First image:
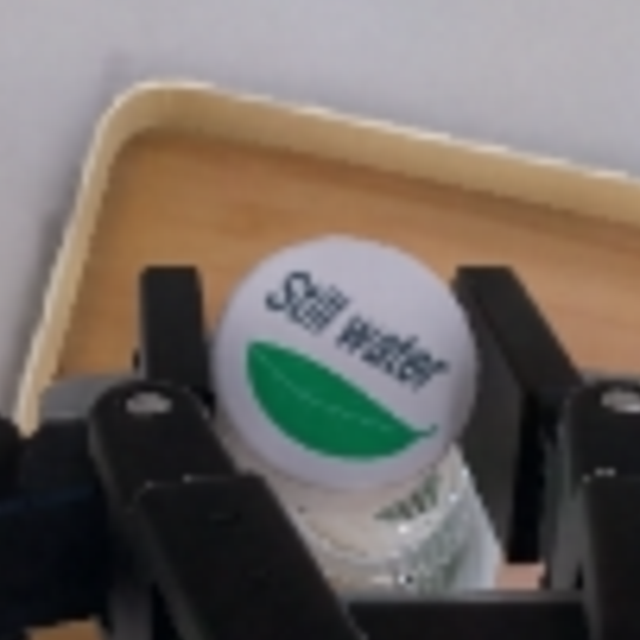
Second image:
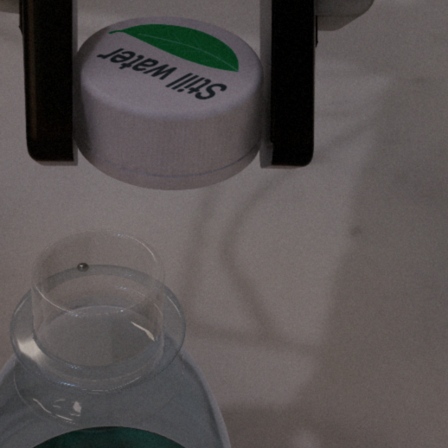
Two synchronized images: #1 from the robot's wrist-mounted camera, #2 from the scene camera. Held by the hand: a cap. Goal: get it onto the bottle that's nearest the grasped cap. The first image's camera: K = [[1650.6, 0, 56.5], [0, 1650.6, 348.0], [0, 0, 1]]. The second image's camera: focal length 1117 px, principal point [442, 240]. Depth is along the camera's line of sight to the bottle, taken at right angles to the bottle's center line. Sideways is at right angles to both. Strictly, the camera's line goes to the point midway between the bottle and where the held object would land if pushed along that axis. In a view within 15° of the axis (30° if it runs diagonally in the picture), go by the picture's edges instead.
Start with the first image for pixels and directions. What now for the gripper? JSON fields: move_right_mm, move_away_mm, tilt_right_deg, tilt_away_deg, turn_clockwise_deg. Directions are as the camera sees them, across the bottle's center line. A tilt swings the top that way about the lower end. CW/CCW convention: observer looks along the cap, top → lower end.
{"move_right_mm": 10.4, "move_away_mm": 7.2, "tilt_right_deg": -1, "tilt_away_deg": 1, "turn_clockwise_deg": 0}
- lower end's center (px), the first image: [327, 392]
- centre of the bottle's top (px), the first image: [386, 447]
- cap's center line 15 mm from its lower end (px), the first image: [344, 361]
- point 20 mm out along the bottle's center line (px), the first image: [408, 412]
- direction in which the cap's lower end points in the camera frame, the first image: [0.02, 0.27, 0.96]
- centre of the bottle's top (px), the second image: [98, 270]
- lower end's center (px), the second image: [169, 133]
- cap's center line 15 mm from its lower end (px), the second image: [170, 63]
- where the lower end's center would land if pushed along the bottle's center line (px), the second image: [164, 267]
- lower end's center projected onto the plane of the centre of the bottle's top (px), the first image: [300, 455]
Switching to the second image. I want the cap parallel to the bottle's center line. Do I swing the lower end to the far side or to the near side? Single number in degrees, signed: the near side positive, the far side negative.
-1.6
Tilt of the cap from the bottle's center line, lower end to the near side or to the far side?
near side
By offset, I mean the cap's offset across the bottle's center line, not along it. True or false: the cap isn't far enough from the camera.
False
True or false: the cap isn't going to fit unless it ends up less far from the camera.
True
